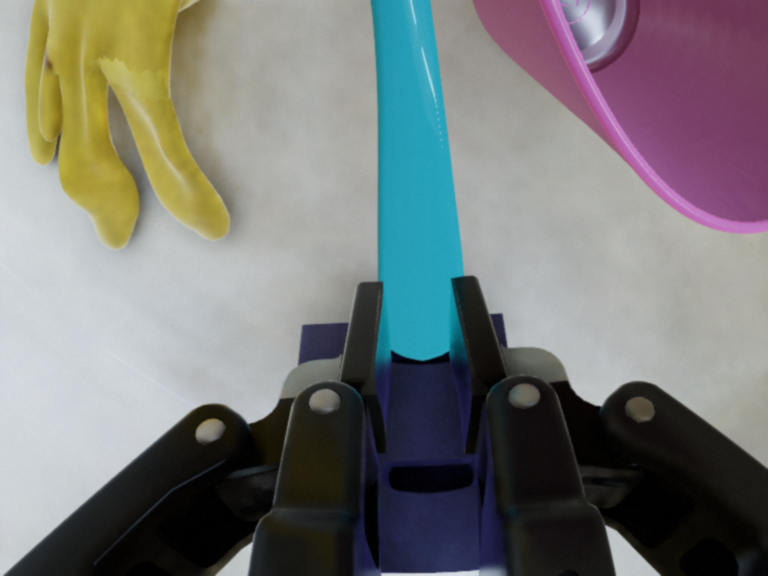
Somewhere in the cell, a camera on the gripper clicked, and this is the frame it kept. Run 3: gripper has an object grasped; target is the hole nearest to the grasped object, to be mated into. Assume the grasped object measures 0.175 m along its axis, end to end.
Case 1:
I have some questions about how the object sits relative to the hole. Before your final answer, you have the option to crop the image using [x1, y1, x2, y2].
[200, 80, 570, 450]
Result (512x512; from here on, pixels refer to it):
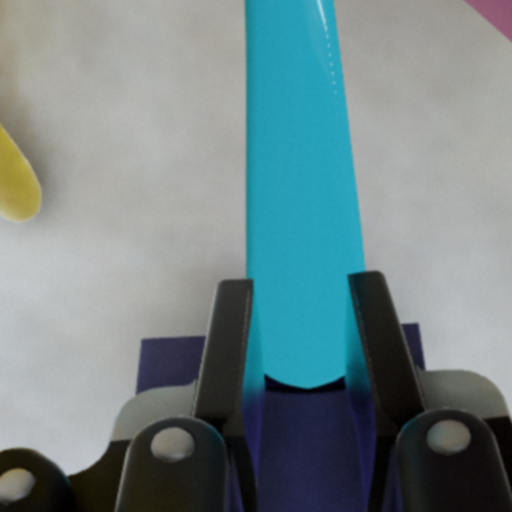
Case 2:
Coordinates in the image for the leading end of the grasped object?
(308, 381)
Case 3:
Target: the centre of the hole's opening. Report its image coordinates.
(312, 373)
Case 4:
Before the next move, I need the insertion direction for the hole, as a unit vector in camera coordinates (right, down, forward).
[0.13, 0.53, 0.84]
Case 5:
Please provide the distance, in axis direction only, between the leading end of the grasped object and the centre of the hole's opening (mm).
2.5 mm
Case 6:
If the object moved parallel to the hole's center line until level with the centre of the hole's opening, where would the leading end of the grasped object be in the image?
(309, 385)
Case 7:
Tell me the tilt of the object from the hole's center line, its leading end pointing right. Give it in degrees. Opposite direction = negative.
-2
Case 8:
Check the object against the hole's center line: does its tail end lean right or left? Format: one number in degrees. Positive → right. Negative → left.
+2
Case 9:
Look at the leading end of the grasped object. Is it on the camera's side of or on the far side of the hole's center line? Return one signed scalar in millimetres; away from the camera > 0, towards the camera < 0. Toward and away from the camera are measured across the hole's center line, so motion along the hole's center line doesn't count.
-2.7
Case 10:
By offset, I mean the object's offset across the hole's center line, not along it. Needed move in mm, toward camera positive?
-2.7 mm
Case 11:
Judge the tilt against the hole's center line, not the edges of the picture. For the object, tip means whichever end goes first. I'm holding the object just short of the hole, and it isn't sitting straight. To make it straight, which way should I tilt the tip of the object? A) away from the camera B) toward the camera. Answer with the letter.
A
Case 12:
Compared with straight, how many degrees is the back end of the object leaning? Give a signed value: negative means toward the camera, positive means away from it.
+23°
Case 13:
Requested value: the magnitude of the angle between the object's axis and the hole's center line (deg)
23°
